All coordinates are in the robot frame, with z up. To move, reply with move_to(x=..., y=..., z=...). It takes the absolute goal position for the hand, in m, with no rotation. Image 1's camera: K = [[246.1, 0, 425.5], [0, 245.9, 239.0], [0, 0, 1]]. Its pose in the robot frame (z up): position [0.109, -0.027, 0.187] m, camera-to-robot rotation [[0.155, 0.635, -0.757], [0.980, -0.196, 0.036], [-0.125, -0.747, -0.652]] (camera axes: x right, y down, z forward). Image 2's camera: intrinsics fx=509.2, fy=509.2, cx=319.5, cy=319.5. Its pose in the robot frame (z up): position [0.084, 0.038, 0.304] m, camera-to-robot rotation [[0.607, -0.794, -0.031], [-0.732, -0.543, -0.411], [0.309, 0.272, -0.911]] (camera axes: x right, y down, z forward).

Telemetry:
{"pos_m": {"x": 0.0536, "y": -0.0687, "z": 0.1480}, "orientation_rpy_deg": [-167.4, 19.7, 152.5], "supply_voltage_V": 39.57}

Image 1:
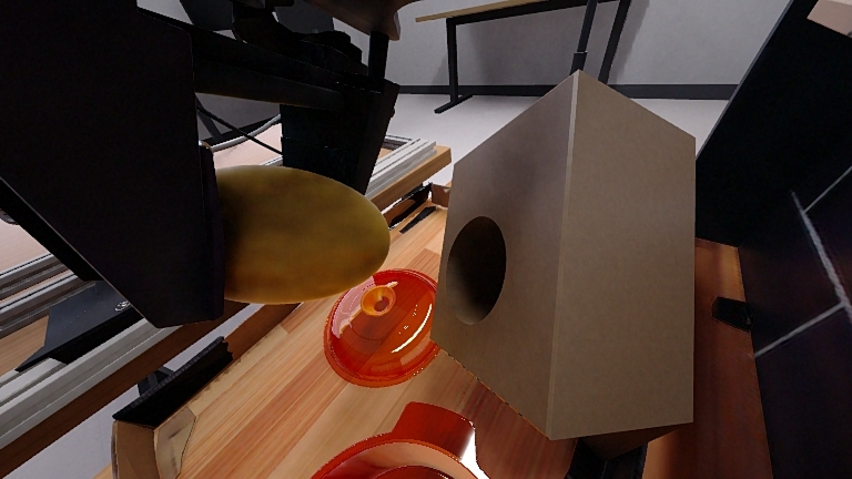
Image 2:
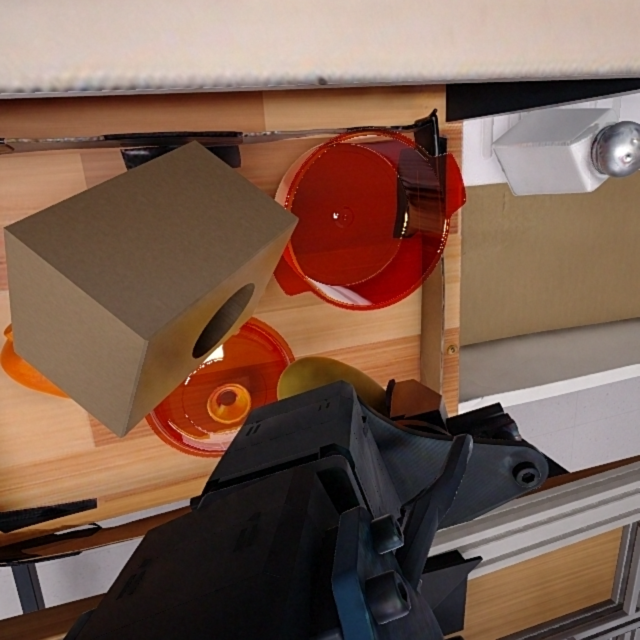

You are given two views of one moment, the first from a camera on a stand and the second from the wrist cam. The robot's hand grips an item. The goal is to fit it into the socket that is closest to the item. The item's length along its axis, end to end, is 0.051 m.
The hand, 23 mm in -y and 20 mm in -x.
move_to(x=0.0336, y=-0.0917, z=0.1480)

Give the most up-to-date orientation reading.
[-167.4, 19.7, 152.5]

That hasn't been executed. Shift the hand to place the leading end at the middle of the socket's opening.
move_to(x=0.0532, y=-0.0459, z=0.1304)
